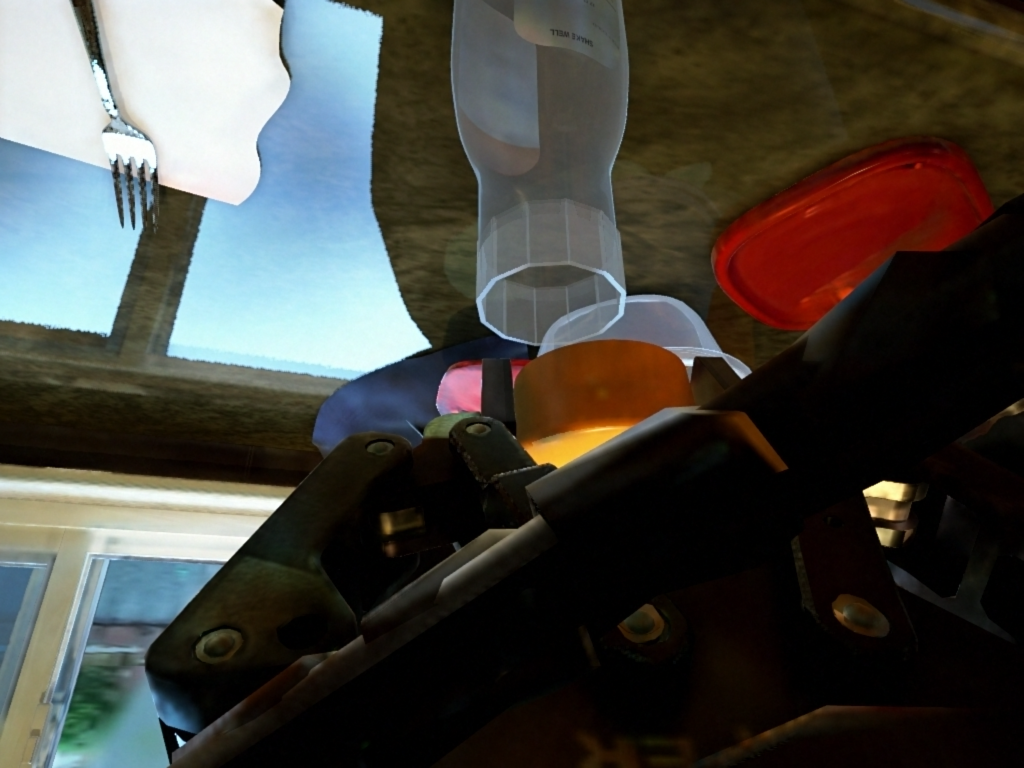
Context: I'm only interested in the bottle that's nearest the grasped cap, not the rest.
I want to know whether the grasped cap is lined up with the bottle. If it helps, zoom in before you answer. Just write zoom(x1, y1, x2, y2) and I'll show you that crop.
zoom(400, 140, 750, 490)
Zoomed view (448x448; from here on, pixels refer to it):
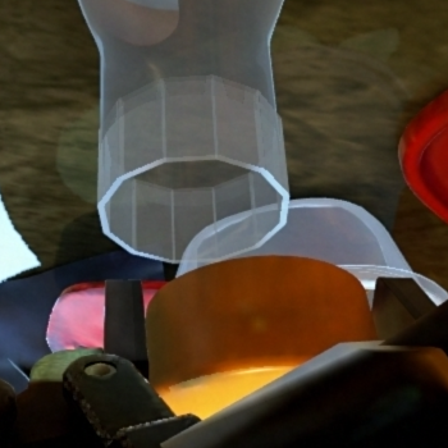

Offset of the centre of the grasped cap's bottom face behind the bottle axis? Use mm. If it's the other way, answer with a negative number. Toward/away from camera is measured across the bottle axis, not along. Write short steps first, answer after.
Leading end at x=255, y=310, bottle at x=194, y=213
Gap along the axis ≈ 21.1 mm
Pushed straight on, it lands at x=248, y=225
Its miss has a component of 15.0 px away from the viewer
Scale that way ≈ 2.58 px/mm
Offset = 15.0 / 2.58 = 5.8 mm
=> 5.8

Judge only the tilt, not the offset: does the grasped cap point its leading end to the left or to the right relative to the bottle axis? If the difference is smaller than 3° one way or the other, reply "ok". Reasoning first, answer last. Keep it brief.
Leading end at x=255, y=310
10 mm back along its center line: x=259, y=355
If it were straight, that would be at x=258, y=355
The difference has a component of 0.9 px to the right
At about 5.03 px/mm, that's 0.9 / 5.03 = 0.2 mm
Its back end leans asin(0.2 / 10) = 1° that way, so its leading end points to the left
=> ok

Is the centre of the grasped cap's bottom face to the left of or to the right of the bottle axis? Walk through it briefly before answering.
Leading end at x=255, y=310, bottle at x=194, y=213
Gap along the axis ≈ 21.1 mm
Pushed straight on, it lands at x=248, y=225
Its miss has a component of 53.5 px to the right
Scale that way ≈ 4.67 px/mm
Offset = 53.5 / 4.67 = 11.5 mm
=> right

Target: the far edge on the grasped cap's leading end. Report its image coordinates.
x=254, y=355
